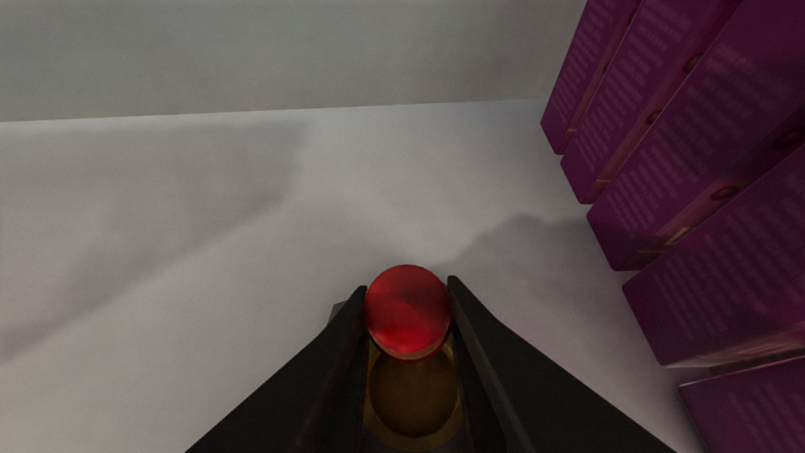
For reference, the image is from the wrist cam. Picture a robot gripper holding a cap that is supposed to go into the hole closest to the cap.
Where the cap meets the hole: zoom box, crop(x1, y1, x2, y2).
crop(250, 93, 610, 453)
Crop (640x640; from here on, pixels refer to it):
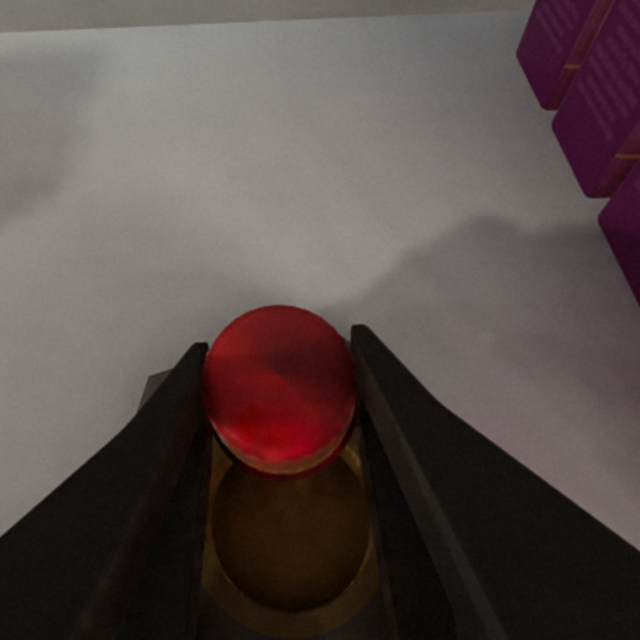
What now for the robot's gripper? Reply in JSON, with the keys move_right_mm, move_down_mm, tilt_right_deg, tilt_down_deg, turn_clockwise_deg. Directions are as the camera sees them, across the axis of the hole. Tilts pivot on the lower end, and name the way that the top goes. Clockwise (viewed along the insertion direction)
{"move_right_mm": 1.2, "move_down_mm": 20.1, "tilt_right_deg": 1, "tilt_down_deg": -7, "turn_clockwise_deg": 0}
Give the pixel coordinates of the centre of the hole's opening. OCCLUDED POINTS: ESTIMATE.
[290, 506]
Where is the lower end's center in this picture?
[282, 400]
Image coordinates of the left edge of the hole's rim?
[204, 507]
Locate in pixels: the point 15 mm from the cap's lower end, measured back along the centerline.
[280, 384]
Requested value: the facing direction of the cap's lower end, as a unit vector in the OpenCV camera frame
[0.04, 0.49, 0.87]
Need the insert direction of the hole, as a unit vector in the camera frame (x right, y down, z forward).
[0.03, 0.59, 0.80]
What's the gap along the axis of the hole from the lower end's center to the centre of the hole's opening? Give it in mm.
Unclear when looking along the axis: roughly 5 to 19 mm. A look from the side would settle it.
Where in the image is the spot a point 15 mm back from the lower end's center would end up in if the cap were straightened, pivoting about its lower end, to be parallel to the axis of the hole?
[281, 374]
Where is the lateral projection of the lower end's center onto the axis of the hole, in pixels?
[289, 500]
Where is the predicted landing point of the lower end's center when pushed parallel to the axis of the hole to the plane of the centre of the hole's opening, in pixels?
[282, 411]
